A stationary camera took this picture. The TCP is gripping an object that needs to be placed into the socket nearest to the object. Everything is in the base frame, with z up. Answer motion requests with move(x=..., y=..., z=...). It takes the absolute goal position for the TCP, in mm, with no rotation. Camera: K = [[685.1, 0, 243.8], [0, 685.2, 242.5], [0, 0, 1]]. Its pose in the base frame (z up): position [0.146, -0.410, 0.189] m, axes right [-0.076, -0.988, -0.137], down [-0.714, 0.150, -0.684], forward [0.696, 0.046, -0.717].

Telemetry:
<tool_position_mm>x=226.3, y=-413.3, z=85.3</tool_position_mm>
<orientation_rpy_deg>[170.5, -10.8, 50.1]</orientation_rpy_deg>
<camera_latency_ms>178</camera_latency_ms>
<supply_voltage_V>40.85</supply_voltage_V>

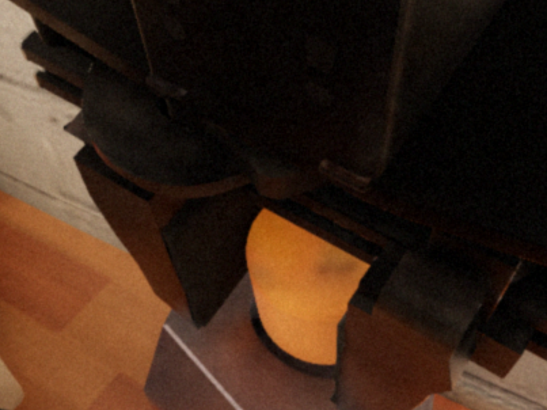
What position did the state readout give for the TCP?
x=226.3, y=-413.3, z=85.3

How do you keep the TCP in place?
move(x=226.3, y=-413.3, z=85.3)
